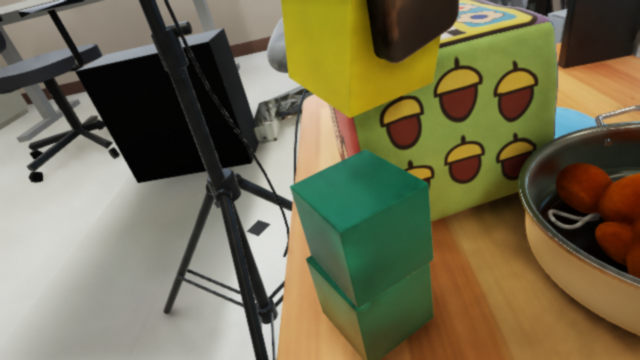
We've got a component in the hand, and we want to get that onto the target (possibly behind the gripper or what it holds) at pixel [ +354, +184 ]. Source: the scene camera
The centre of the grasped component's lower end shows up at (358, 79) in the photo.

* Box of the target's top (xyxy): [288, 147, 429, 233]
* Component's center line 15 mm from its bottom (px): (360, 25)
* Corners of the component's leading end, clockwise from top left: (287, 76), (365, 50), (433, 82), (349, 118)
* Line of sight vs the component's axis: 64 deg
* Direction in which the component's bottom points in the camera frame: [0.04, 0.75, 0.66]
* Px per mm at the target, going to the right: 3.5
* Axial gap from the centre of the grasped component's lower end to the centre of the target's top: 24.8 mm
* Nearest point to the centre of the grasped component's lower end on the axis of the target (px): (339, 104)
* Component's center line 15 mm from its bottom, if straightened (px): (350, 24)
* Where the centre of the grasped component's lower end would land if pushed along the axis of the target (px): (370, 154)
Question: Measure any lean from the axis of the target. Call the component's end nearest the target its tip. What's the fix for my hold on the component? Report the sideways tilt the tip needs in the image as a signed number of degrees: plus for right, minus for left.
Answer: 10°
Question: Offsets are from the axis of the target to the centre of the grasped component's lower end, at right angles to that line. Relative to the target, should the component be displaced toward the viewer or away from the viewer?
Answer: Toward the viewer
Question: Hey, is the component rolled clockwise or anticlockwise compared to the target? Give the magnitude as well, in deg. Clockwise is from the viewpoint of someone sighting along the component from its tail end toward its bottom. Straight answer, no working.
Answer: Anticlockwise, 4 deg
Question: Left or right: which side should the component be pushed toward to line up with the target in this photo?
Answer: left
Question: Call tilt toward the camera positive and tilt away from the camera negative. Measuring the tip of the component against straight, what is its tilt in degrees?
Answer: -8°
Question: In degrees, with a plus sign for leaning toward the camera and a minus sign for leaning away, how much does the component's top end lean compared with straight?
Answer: +8°
